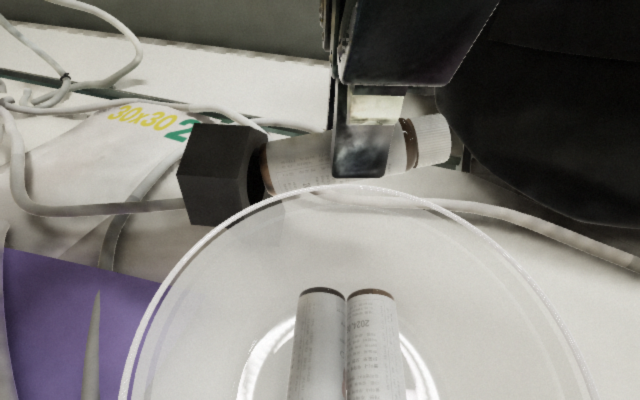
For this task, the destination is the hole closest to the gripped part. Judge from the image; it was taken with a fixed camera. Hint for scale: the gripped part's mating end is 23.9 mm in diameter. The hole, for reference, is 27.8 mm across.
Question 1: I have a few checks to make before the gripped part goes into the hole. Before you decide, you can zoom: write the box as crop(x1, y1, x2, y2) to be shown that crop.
crop(220, 30, 490, 300)
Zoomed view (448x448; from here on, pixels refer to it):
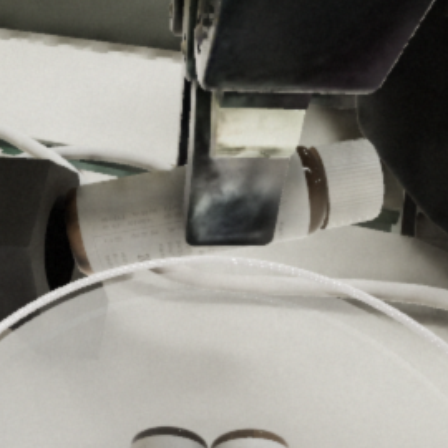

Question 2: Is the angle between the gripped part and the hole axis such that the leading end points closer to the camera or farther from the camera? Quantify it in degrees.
4° closer

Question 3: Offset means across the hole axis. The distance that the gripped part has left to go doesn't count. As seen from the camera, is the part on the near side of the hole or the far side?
near

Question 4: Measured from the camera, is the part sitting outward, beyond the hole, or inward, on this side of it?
Inward

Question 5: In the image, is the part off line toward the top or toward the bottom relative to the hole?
Toward the top

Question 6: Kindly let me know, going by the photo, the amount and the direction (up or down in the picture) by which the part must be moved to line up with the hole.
Down, 3.8 mm

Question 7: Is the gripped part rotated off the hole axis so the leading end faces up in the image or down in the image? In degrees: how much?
14° down

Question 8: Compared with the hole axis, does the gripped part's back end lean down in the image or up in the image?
up
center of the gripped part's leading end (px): (75, 232)
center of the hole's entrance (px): (62, 245)
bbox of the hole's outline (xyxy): [44, 194, 76, 296]
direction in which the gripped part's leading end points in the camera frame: [-0.98, 0.18, 0.05]
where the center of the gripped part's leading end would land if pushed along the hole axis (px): (60, 231)
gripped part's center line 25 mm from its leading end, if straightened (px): (168, 239)
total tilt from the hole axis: 15°
